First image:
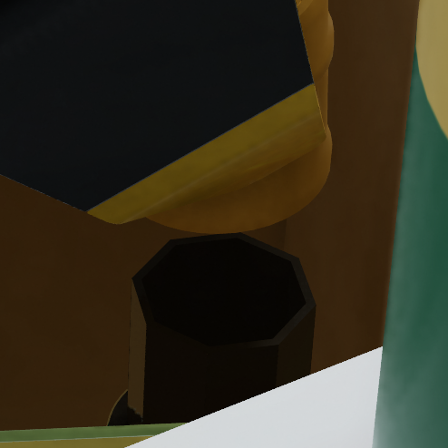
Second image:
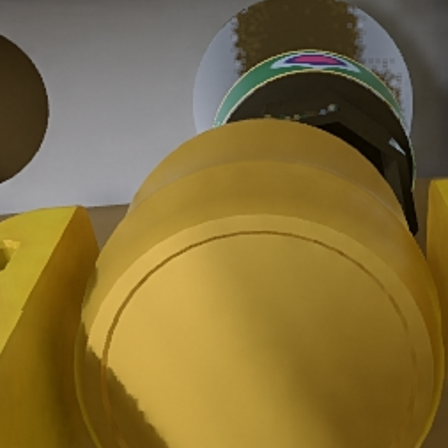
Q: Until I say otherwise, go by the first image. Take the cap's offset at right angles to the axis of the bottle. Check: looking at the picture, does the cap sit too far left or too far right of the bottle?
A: Too far left

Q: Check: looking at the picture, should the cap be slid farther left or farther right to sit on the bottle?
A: Farther right

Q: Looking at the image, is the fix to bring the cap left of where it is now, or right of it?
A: The fix is to bring it right.

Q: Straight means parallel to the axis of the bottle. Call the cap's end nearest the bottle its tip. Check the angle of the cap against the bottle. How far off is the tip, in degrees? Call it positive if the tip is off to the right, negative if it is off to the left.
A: +3°

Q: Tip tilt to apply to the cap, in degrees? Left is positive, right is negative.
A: +3°

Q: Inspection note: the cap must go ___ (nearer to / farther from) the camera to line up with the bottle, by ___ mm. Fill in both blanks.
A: Nearer to, 7 mm

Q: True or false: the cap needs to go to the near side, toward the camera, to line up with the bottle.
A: True

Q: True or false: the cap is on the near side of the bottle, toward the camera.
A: False
